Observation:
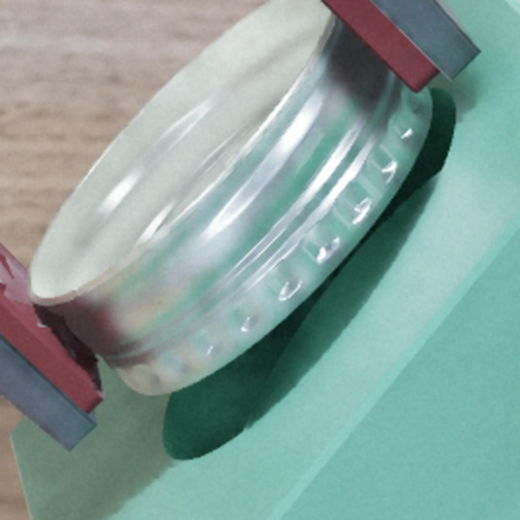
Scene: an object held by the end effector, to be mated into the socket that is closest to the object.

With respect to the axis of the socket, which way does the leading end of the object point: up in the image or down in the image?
Down
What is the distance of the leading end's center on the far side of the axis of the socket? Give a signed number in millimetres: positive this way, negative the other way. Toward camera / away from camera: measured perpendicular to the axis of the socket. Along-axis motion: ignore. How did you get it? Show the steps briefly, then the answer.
Leading end at [282, 242], socket at [305, 273]
Gap along the axis ≈ 2.4 mm
Pushed straight in, it lands at [303, 258]
Its miss has a component of 11.4 px away from the camera
Scale that way ≈ 2.95 px/mm
Offset = 11.4 / 2.95 = 3.9 mm
Answer: 3.9
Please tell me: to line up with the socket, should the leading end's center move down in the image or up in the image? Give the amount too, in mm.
Down, 1.0 mm
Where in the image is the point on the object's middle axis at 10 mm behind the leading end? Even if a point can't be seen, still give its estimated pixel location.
[205, 168]
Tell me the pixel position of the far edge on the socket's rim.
[259, 238]
